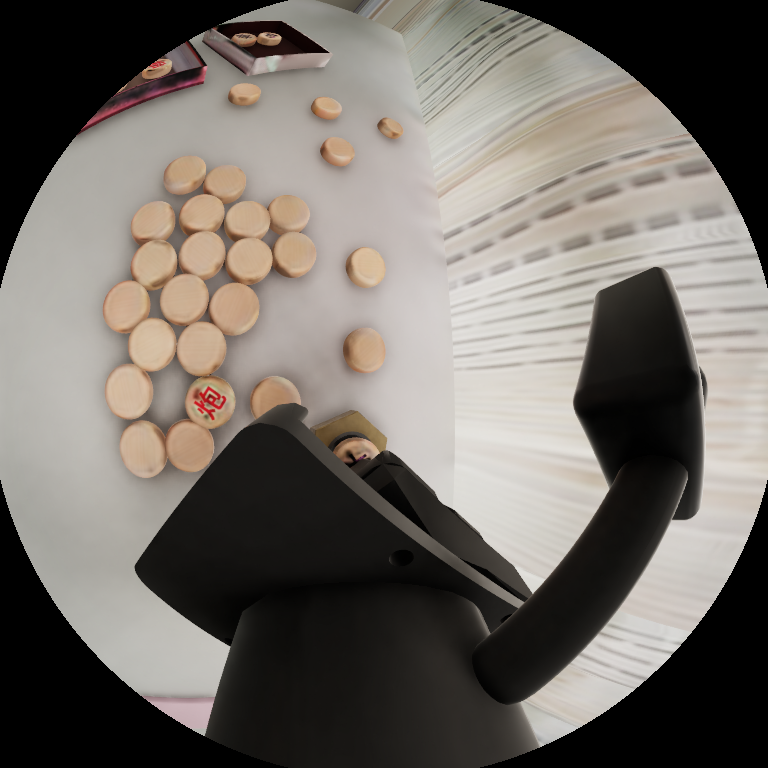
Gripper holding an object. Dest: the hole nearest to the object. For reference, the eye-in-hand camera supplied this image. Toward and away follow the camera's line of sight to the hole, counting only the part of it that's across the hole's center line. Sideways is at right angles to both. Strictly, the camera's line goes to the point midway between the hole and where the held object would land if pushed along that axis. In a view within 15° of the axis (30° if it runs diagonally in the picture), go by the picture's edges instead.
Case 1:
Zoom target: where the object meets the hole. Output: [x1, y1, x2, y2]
[290, 390, 390, 490]
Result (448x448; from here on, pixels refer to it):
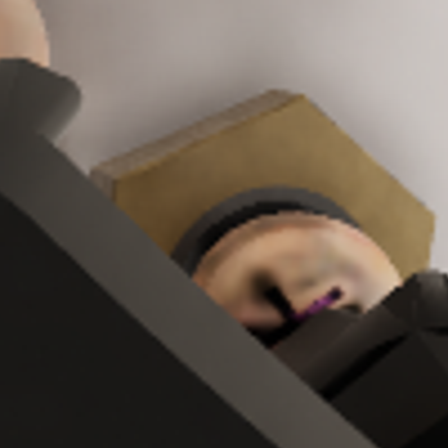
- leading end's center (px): (288, 310)
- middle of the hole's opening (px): (272, 304)
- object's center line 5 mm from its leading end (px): (296, 319)
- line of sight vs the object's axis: 17.5 degrees
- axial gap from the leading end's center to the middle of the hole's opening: 4.0 mm
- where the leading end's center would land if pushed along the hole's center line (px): (274, 303)
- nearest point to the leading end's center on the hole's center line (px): (287, 311)
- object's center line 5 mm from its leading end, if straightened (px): (307, 319)
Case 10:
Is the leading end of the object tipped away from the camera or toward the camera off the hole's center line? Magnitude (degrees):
away, 15.6 degrees
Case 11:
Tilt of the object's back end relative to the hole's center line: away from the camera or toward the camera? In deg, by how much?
toward, 15.6 degrees
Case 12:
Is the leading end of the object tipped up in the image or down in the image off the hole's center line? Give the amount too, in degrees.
up, 7.6 degrees
